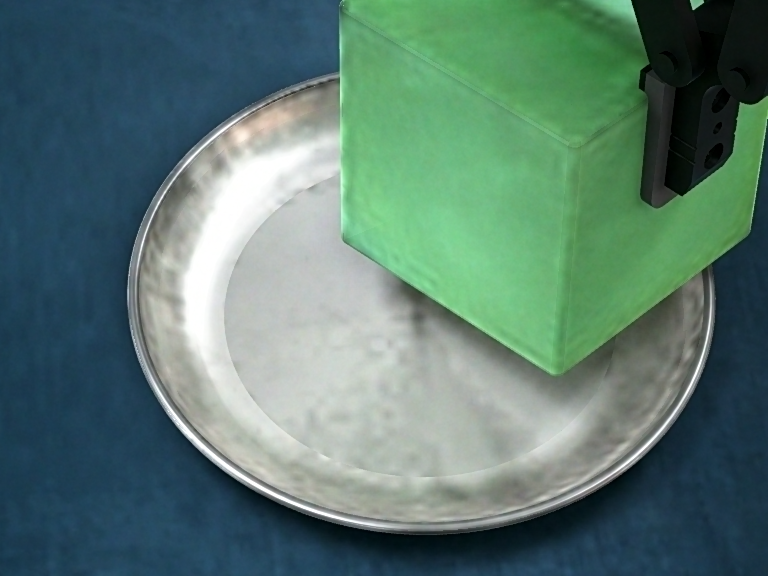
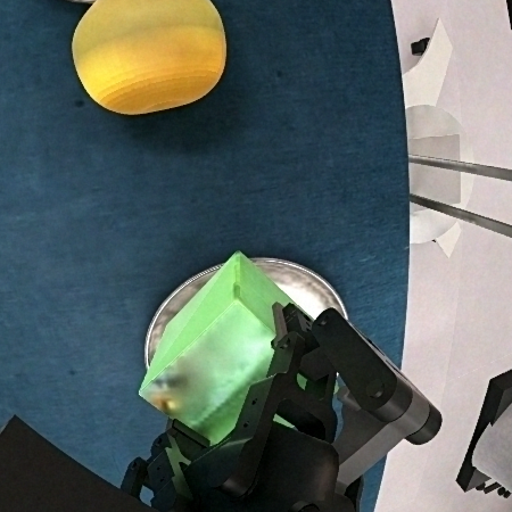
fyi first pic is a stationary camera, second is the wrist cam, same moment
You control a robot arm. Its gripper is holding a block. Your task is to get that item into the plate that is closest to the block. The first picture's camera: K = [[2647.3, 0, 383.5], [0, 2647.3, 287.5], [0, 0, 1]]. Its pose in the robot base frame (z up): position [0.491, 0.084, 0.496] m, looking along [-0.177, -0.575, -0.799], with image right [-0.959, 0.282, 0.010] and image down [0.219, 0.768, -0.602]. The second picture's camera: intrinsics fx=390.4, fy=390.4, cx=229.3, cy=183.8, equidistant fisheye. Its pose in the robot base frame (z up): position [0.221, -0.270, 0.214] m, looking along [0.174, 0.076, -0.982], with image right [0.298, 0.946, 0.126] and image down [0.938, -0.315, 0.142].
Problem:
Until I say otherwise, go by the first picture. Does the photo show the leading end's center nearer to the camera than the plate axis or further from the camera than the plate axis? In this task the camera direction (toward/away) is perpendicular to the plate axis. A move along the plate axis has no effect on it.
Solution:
further

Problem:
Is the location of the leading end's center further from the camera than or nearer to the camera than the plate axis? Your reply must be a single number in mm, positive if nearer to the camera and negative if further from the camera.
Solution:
-9.6

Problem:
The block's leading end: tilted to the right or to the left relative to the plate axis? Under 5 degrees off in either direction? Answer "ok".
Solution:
ok

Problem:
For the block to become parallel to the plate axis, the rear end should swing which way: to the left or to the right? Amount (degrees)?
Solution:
right, 1 degree

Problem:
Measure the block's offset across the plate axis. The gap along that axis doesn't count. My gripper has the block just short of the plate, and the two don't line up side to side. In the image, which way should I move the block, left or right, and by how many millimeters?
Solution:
Left, 28.5 mm

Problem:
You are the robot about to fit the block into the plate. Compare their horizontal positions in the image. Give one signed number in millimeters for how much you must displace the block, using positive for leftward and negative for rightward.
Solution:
+28.5 mm

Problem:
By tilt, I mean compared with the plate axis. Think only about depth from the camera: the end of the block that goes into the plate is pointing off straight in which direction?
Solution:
Toward the camera

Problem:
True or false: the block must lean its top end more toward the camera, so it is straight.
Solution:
True
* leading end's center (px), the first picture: (545, 238)
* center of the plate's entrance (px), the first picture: (421, 280)
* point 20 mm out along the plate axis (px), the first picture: (423, 228)
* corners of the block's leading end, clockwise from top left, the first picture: (339, 240), (544, 103), (750, 236), (546, 389)
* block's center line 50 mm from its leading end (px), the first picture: (557, 76)
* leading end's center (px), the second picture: (241, 324)
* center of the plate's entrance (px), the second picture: (251, 356)
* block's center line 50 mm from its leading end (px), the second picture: (243, 372)
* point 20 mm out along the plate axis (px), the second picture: (257, 373)
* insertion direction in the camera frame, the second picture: [-0.13, -0.14, 0.98]
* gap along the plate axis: 7.0 mm
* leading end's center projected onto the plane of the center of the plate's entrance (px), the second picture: (240, 319)
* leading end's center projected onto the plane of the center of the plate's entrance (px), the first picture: (544, 256)
